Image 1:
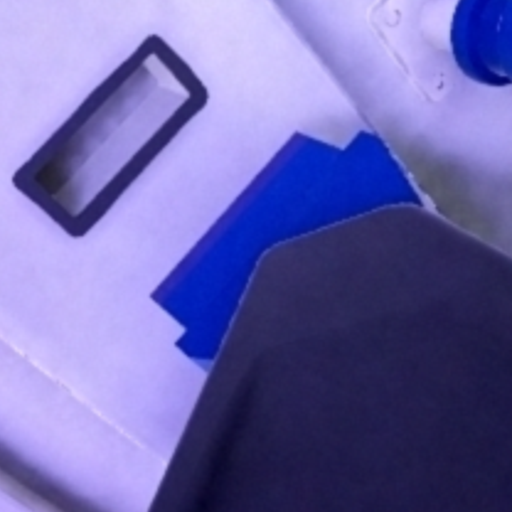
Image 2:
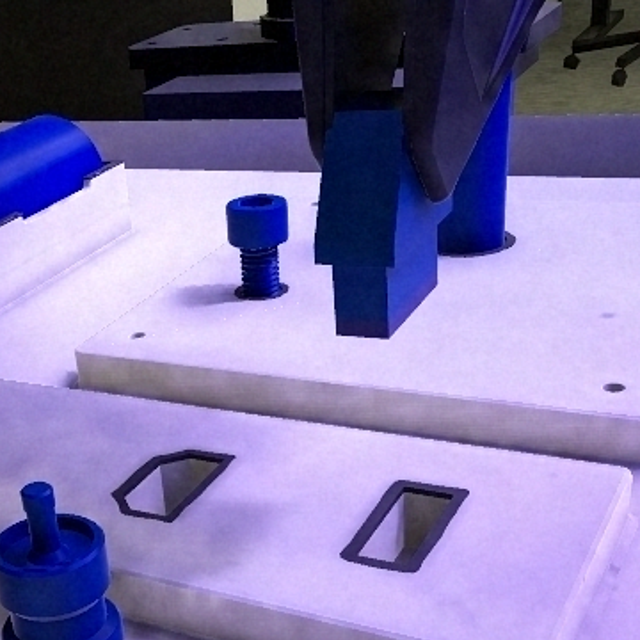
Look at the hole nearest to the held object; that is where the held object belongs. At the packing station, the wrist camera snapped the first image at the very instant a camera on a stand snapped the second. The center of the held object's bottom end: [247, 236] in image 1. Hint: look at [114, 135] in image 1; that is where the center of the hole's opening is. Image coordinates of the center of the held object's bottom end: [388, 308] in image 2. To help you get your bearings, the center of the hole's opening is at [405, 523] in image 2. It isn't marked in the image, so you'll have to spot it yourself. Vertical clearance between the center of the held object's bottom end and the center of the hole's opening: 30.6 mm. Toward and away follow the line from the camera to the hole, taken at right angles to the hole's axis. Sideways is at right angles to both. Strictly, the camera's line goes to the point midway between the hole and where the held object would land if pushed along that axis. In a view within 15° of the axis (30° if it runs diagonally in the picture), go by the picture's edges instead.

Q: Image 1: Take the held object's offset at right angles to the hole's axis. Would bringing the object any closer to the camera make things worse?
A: No

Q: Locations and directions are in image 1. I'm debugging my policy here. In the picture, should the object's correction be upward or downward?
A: Upward

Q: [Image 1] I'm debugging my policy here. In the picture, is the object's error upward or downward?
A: Downward

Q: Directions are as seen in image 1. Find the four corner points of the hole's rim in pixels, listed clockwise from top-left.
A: [153, 50], [195, 96], [77, 220], [31, 176]

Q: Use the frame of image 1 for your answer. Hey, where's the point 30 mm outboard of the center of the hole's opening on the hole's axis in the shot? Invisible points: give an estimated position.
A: [234, 206]

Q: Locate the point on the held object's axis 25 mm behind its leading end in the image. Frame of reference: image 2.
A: [382, 103]

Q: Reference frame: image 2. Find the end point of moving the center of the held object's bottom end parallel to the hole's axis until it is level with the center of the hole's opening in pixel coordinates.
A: [390, 516]

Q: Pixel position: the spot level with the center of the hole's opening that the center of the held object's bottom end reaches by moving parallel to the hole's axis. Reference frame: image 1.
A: [123, 158]

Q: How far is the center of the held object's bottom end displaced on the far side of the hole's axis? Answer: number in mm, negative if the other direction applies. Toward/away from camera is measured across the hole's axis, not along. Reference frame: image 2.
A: 2
